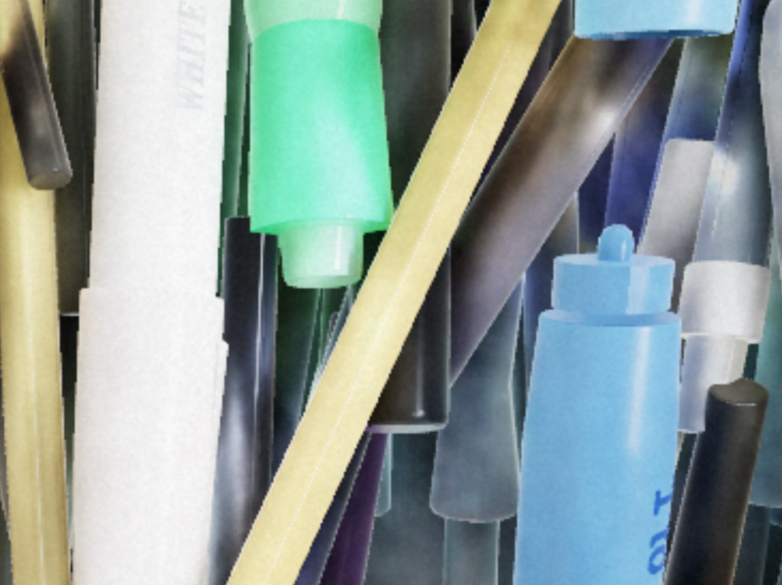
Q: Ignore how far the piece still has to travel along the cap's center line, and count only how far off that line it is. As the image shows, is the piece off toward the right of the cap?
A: No
